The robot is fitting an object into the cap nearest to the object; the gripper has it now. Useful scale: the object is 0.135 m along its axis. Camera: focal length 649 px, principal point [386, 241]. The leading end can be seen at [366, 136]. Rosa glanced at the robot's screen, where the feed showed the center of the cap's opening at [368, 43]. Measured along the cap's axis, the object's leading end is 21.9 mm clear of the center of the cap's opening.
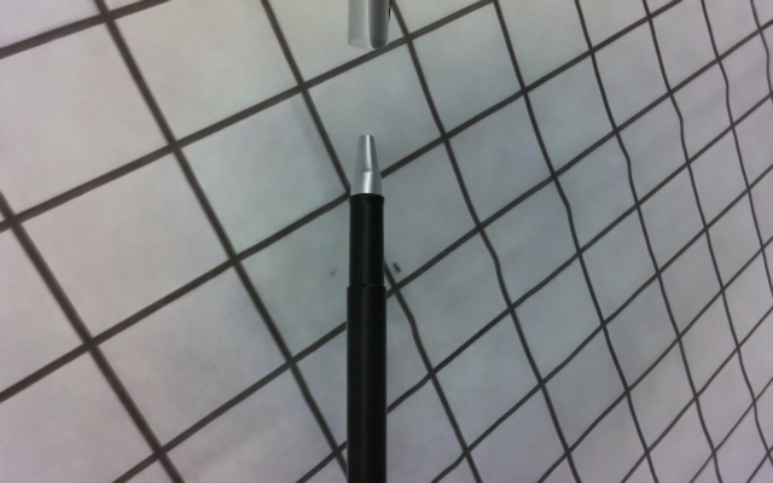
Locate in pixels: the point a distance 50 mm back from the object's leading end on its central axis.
[366, 345]

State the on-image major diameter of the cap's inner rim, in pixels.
38 px

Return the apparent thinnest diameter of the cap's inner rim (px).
10 px

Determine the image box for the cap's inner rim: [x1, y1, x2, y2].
[349, 37, 386, 48]

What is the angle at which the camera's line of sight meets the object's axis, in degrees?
69.9°

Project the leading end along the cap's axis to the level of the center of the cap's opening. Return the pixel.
[367, 45]

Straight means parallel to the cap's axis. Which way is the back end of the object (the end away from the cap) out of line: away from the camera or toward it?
Toward it

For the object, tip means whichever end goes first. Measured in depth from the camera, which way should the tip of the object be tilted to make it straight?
Toward the camera

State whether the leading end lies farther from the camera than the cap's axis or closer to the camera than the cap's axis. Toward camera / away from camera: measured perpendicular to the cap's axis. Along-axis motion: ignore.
farther

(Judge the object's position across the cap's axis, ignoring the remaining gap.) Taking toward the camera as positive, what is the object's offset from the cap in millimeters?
-2 mm

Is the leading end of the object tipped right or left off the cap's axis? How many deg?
left, 0.9°
